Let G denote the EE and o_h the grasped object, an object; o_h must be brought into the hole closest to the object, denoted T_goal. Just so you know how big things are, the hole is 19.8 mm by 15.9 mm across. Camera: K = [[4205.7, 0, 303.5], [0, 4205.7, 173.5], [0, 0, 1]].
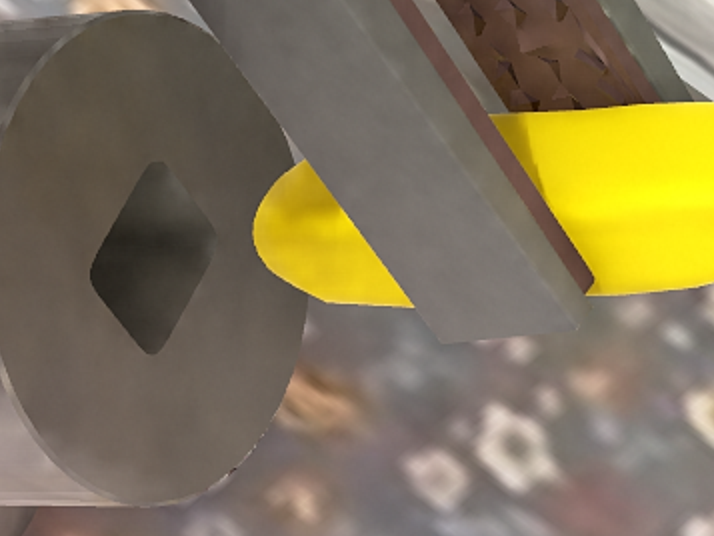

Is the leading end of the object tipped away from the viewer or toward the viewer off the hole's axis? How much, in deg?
away, 5°
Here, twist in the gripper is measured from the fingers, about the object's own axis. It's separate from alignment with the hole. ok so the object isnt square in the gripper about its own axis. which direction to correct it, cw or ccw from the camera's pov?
cw
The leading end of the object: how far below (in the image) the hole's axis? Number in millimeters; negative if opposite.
-3.4
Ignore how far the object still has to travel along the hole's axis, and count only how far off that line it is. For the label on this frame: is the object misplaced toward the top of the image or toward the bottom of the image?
Top
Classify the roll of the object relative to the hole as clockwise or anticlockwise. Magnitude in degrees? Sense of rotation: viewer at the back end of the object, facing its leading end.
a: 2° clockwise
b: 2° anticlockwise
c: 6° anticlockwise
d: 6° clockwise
d
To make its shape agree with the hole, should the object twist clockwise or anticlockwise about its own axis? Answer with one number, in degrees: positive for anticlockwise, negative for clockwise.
+6
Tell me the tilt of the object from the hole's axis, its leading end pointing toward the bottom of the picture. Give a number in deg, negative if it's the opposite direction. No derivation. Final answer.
+1
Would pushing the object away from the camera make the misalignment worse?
No
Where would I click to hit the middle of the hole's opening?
(154, 257)
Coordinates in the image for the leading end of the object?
(291, 222)
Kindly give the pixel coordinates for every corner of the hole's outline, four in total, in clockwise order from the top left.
(155, 150), (223, 239), (153, 365), (83, 276)
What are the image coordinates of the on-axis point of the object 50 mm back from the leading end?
(627, 200)
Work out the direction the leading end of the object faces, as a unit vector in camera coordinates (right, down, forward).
[-0.71, 0.05, 0.71]
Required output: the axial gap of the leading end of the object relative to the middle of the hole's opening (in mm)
24.6 mm
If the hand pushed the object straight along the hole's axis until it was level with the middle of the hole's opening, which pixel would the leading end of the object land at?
(130, 229)
